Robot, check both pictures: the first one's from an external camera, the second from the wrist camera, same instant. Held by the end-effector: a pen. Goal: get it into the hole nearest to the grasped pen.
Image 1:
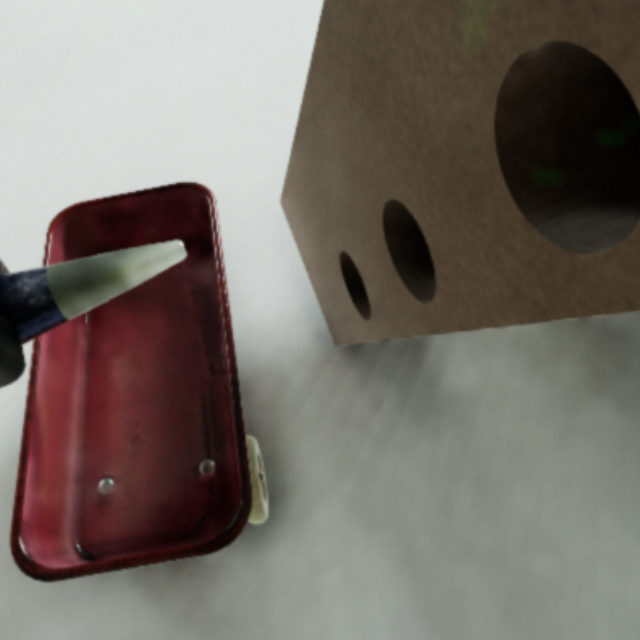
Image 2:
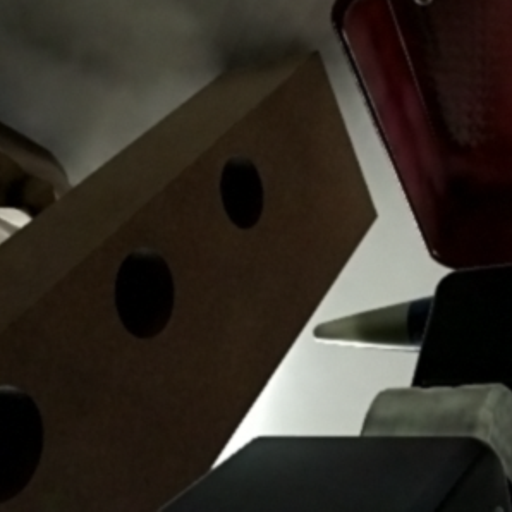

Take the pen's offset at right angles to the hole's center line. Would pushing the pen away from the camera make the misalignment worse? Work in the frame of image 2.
Yes

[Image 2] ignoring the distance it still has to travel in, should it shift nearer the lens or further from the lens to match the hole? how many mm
nearer the lens, 7.7 mm

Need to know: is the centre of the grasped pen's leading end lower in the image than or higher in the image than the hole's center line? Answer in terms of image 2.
Lower

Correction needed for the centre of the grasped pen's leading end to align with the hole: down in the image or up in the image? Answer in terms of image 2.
Up

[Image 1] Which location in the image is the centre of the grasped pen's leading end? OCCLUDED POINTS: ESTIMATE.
x=184, y=248

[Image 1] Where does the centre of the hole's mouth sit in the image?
x=407, y=251

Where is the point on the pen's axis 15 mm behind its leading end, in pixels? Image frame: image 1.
x=86, y=283

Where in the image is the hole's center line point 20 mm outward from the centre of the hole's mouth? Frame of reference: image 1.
x=279, y=299

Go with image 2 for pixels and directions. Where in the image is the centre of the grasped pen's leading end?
x=316, y=333

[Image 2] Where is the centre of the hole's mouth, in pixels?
x=145, y=292

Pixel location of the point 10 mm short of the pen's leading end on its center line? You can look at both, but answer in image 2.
x=368, y=329

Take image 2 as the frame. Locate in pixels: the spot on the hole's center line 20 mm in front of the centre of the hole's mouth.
x=237, y=283

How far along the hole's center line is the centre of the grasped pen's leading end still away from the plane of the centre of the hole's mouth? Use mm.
30.3 mm

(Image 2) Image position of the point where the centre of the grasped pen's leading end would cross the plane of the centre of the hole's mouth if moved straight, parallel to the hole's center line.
x=175, y=343

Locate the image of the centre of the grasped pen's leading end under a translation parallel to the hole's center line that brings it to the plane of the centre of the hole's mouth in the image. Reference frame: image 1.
x=374, y=180
